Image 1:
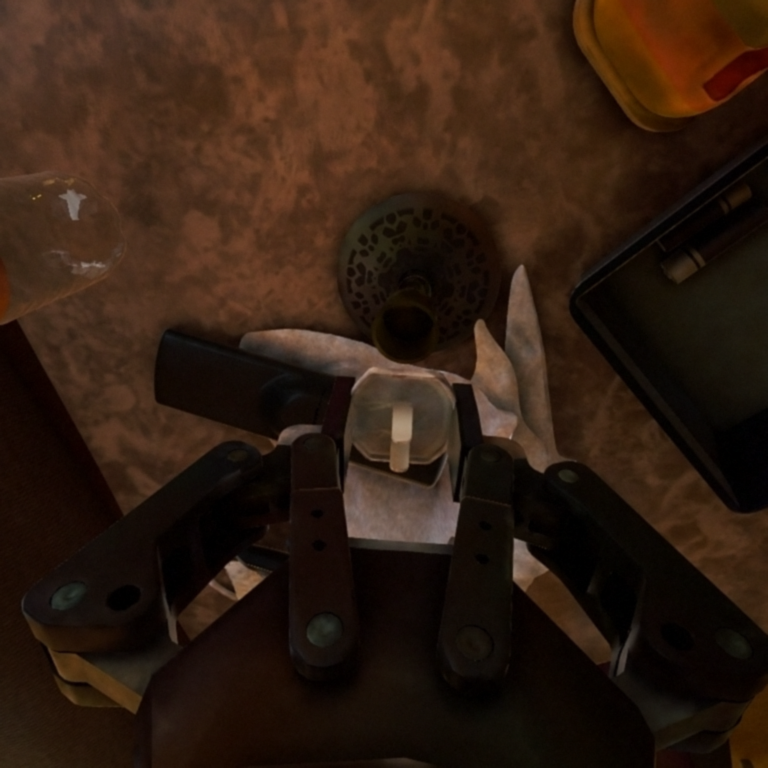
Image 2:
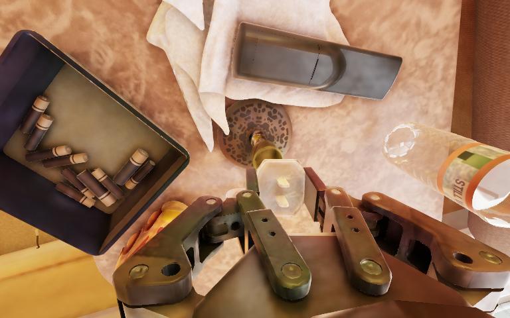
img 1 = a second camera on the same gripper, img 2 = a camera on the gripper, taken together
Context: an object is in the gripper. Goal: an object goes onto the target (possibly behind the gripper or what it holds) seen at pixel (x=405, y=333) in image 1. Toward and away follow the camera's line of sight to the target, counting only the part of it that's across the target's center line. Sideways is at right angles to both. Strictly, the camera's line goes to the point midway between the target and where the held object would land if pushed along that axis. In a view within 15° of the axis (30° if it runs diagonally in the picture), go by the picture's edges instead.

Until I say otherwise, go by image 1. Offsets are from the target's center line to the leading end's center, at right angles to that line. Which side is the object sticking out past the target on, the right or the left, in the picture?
right
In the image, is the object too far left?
No
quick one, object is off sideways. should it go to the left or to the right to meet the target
to the left
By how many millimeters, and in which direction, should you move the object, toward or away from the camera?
5.1 mm toward the camera
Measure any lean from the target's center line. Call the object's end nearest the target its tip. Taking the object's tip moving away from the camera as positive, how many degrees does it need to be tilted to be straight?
12°
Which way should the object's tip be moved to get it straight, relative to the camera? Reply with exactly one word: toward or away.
away
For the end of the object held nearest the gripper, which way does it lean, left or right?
right
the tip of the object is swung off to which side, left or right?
left
